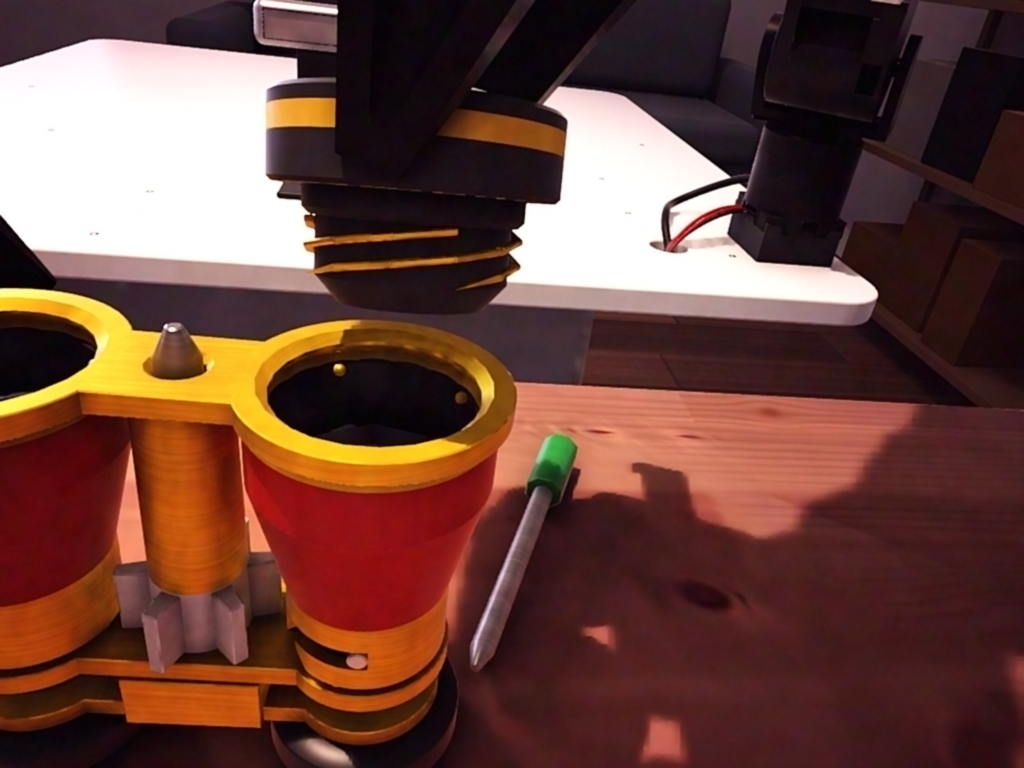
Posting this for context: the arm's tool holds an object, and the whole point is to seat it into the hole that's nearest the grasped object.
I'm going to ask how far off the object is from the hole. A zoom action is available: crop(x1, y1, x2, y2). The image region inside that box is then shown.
crop(150, 10, 650, 510)
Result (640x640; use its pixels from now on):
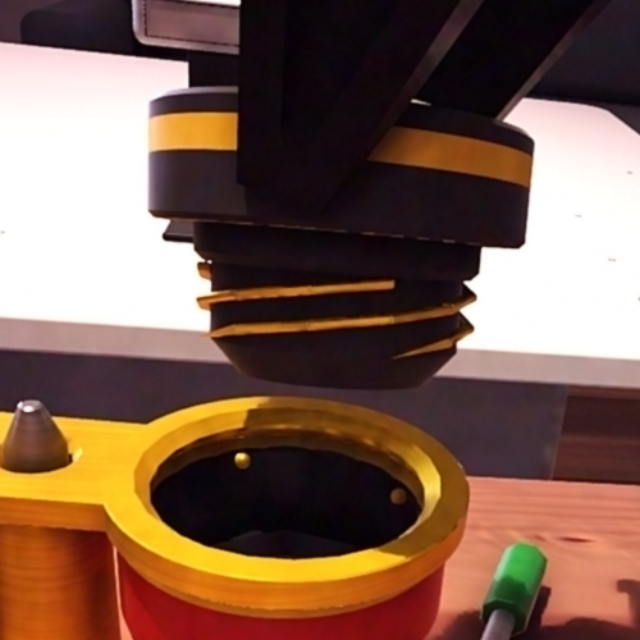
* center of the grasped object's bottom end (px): (333, 375)
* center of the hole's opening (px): (291, 474)
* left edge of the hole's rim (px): (138, 467)
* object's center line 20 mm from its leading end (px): (340, 234)
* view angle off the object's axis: 83.0 degrees
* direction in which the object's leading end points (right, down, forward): [-0.08, 0.97, 0.22]
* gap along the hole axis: 15.4 mm
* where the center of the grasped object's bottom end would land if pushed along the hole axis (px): (328, 468)
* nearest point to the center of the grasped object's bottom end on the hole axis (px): (294, 380)
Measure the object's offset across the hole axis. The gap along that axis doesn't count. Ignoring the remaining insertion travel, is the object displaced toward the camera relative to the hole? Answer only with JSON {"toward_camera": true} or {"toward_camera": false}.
{"toward_camera": false}
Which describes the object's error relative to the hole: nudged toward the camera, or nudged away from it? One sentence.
It's nudged away from the camera.
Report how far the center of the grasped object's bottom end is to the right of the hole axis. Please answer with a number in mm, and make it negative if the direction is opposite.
5.5
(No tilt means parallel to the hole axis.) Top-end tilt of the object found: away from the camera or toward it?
The top end is tilted 17.0° away from the camera.
